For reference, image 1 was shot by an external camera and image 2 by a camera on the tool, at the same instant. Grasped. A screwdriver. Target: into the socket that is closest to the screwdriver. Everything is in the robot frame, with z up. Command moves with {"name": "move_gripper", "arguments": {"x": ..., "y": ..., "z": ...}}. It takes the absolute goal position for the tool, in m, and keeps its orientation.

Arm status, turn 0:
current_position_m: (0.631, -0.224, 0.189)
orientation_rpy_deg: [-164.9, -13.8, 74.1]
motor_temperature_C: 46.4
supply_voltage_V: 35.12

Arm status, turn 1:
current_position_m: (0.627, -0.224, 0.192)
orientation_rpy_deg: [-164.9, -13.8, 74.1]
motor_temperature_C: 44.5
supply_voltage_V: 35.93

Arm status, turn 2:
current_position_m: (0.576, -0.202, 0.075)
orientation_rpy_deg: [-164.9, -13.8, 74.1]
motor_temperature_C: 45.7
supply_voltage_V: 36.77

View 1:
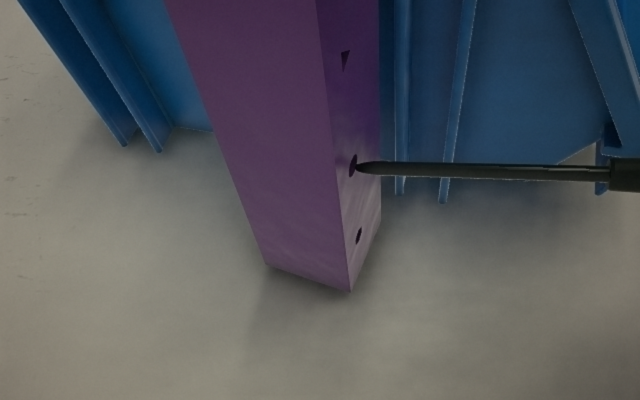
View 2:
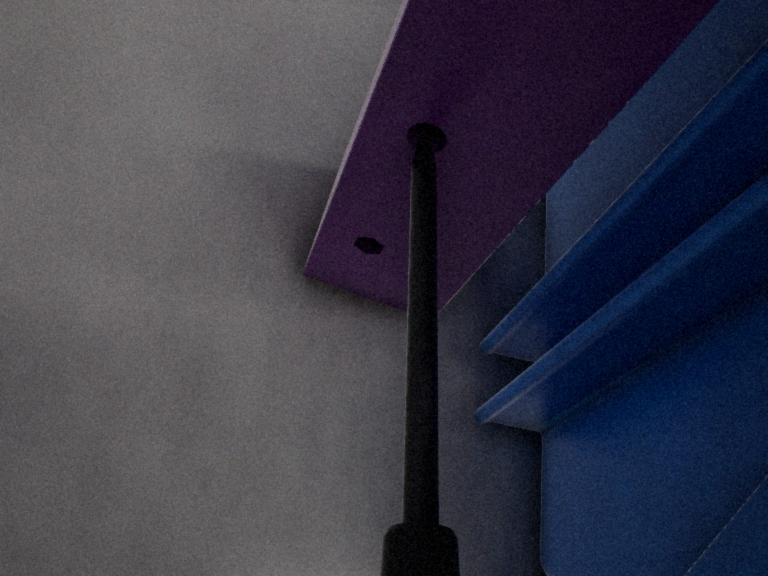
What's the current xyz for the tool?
(0.576, -0.202, 0.075)
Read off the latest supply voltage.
36.77 V
